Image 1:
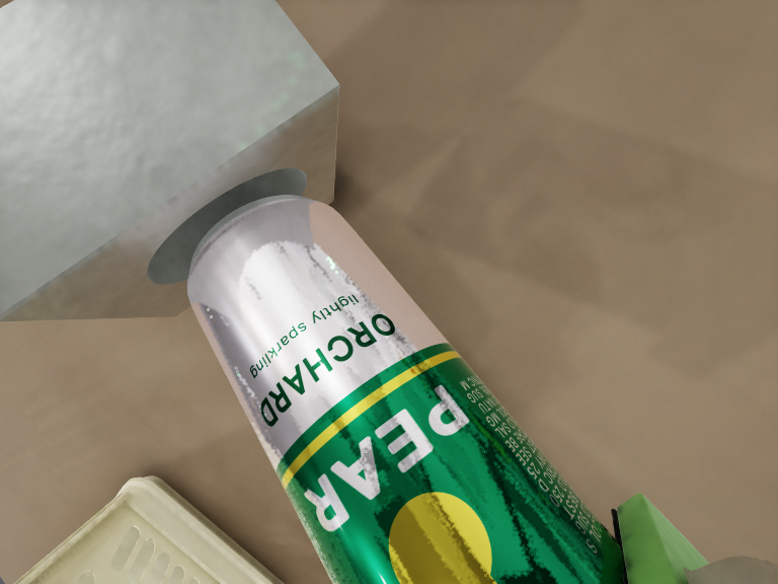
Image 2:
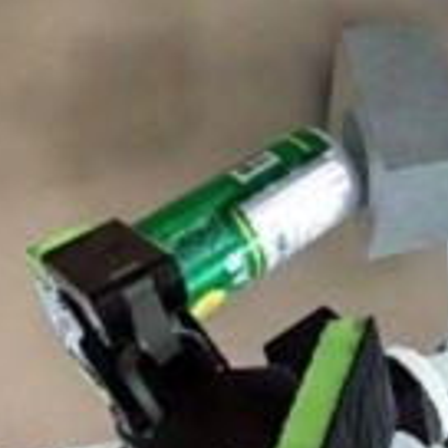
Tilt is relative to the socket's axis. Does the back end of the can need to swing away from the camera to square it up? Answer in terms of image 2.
Yes

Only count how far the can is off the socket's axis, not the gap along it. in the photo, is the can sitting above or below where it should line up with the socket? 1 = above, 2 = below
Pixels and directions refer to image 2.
2

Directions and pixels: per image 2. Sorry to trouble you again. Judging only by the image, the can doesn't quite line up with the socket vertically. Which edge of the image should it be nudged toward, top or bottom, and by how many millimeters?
Top, 1.9 mm

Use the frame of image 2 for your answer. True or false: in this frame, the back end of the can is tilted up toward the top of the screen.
False

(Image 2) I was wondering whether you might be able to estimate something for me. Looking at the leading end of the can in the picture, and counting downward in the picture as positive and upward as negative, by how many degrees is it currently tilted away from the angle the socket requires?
-21°

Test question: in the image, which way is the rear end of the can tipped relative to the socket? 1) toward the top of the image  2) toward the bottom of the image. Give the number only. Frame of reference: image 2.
2

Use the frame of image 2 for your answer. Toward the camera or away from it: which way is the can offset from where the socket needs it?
Away

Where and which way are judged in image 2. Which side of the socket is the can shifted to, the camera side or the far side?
The far side, 2.0 mm.
